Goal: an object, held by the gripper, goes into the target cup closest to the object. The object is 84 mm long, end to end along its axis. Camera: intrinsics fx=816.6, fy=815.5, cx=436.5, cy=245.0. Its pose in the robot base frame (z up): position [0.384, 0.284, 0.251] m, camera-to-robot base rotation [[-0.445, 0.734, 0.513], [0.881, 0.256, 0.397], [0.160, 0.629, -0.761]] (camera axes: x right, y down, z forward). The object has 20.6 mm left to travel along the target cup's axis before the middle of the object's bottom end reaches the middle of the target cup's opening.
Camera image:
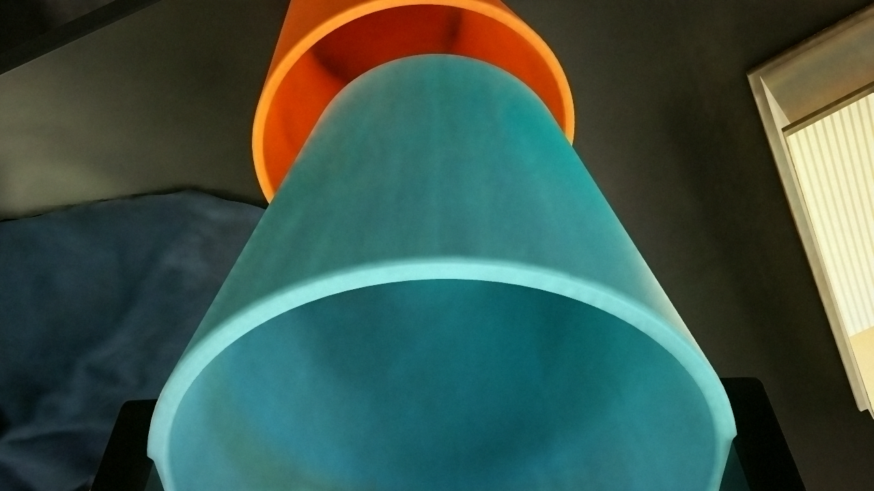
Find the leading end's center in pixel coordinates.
(436, 170)
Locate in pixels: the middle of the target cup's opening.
(418, 150)
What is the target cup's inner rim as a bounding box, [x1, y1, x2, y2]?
[263, 4, 565, 265]
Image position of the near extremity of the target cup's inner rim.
(379, 10)
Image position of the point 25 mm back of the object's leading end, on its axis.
(437, 237)
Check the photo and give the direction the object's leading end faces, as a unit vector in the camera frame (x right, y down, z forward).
[-0.01, -0.59, 0.81]
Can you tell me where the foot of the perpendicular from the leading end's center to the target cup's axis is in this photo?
(431, 199)
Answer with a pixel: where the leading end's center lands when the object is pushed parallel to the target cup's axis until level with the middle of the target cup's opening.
(422, 122)
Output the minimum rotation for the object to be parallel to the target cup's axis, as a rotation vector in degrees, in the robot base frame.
[-9, -1, 0]
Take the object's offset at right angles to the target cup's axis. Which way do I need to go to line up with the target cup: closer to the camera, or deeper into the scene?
Deeper into the scene.
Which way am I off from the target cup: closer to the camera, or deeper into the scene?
Closer to the camera.
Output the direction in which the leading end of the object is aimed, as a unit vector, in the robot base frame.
[-0.02, 0.16, -0.99]
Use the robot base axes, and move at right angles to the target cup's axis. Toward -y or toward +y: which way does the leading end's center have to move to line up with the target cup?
+y
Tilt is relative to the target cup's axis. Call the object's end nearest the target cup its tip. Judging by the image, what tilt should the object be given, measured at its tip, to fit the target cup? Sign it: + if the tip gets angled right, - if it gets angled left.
-7.8°
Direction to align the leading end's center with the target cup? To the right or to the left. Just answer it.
left
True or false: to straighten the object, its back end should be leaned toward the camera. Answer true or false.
false
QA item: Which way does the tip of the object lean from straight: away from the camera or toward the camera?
The tip leans 5.0° away from the camera.
